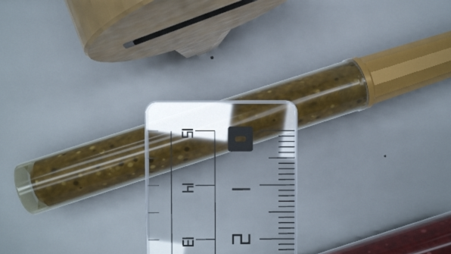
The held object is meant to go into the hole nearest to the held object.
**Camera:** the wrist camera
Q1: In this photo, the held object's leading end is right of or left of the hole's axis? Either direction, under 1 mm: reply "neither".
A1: Left
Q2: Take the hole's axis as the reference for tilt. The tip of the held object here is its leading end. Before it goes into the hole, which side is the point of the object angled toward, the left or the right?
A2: It's angled toward the right.
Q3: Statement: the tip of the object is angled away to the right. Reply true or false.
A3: true
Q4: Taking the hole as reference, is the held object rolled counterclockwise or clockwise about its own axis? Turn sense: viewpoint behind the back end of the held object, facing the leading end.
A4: Counterclockwise
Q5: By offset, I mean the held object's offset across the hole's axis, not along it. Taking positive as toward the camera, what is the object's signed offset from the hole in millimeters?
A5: +8.3 mm
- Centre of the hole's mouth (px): [206, 16]
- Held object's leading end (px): [221, 100]
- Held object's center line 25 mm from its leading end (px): [221, 235]
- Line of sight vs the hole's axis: 78 degrees
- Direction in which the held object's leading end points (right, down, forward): [0.00, -1.00, -0.03]
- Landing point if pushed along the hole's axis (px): [187, 12]
